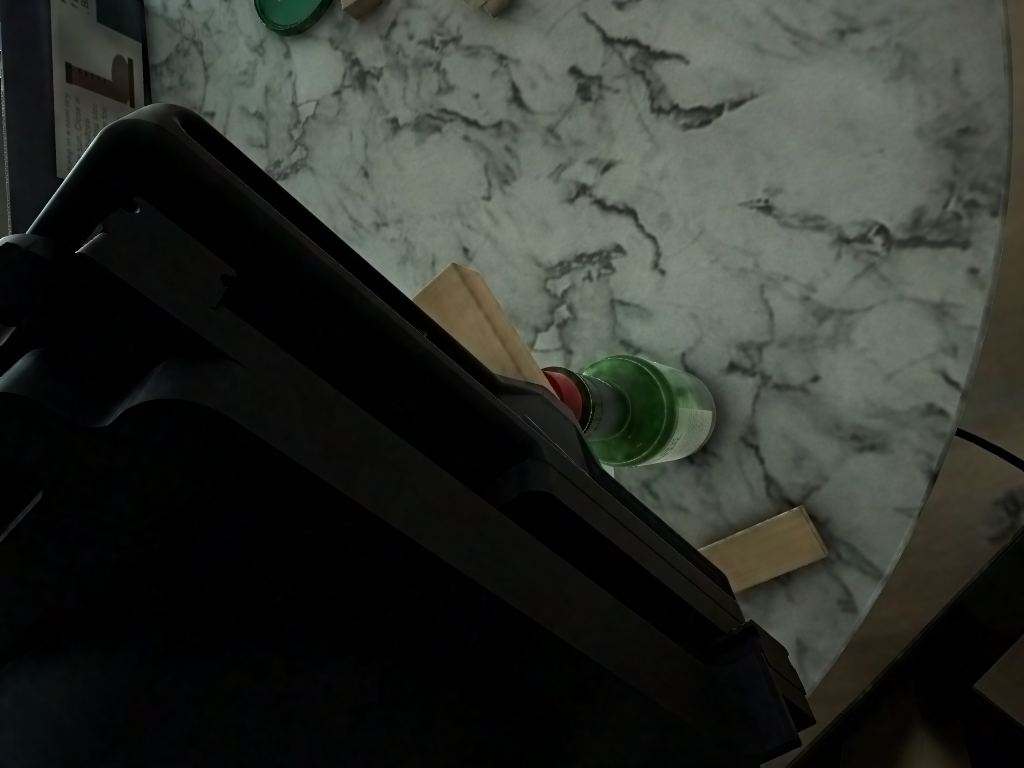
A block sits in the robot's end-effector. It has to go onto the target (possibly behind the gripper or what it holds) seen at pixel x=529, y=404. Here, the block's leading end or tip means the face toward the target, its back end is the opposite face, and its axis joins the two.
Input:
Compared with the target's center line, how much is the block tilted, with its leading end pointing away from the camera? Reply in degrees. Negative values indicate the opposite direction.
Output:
1

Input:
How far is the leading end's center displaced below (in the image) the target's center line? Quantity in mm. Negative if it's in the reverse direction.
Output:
0.7

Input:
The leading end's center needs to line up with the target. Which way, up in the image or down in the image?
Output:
up

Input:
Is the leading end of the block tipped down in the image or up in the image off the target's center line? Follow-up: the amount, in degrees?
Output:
0°

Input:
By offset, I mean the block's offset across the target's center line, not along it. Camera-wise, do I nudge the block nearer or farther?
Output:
farther

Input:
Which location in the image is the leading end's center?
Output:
(513, 406)

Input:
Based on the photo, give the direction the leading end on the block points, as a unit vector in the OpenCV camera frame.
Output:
[0.45, 0.05, 0.89]

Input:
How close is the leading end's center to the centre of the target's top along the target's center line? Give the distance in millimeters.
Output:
26.0 mm

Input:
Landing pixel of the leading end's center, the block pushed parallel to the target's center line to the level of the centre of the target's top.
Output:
(552, 408)
